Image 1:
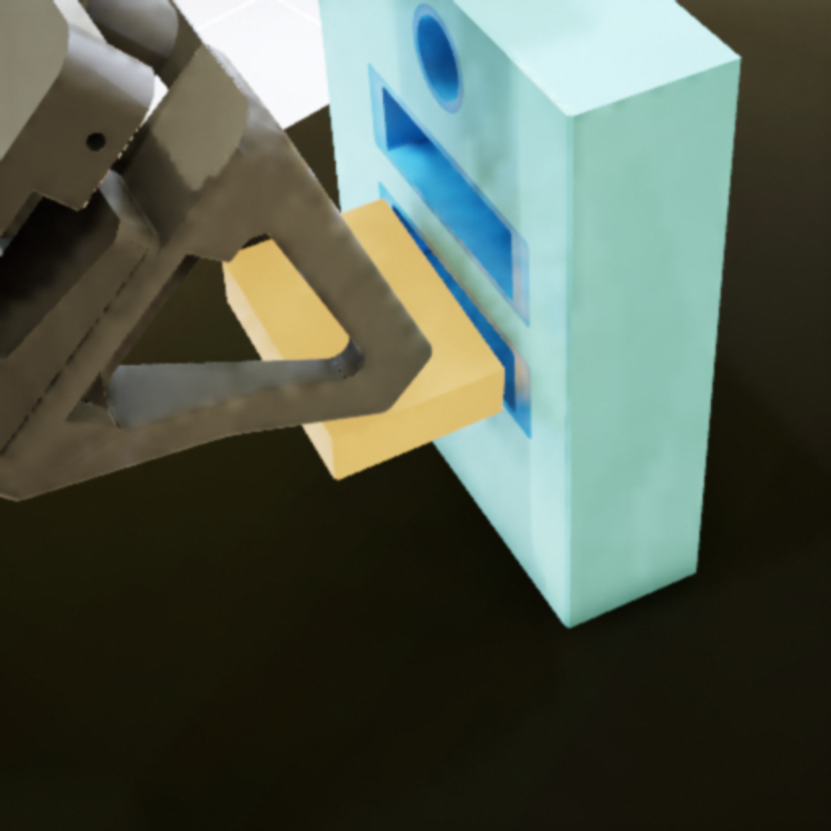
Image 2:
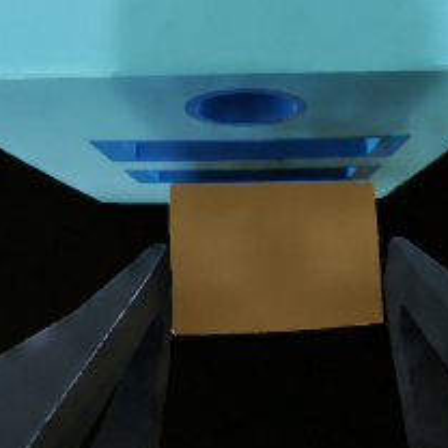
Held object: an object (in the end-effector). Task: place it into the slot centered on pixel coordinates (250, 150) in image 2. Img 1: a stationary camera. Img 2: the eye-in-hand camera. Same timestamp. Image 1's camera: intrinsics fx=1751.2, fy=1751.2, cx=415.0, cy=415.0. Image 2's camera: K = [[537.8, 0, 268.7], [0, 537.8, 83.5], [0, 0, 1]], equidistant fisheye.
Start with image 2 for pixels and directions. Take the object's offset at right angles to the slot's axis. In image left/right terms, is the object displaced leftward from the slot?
No
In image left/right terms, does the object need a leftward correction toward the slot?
Yes
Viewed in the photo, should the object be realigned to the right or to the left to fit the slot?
Left
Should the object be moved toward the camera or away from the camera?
toward the camera
